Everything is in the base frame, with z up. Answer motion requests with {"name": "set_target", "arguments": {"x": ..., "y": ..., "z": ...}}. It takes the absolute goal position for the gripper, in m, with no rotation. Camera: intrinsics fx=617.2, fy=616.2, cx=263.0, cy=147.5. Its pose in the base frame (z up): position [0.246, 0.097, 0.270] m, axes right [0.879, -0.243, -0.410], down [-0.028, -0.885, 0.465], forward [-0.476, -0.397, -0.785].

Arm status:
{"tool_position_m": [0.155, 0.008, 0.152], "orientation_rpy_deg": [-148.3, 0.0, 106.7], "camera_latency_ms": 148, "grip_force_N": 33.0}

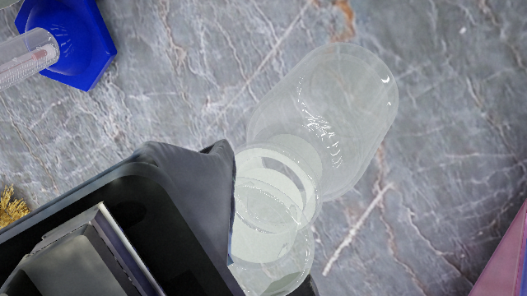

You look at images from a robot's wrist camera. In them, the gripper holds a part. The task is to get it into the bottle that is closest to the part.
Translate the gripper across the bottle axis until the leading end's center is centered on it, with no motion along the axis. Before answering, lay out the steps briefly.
Now at [0.155, 0.008, 0.152]
Move by [-0.005, -0.003, 0.000]
x: 0.155 - 0.005 = 0.150
y: 0.008 - 0.003 = 0.005
z: 0.152 + 0.000 = 0.152
Answer: {"name": "set_target", "arguments": {"x": 0.150, "y": 0.005, "z": 0.152}}

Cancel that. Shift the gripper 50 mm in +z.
{"name": "set_target", "arguments": {"x": 0.155, "y": 0.008, "z": 0.202}}
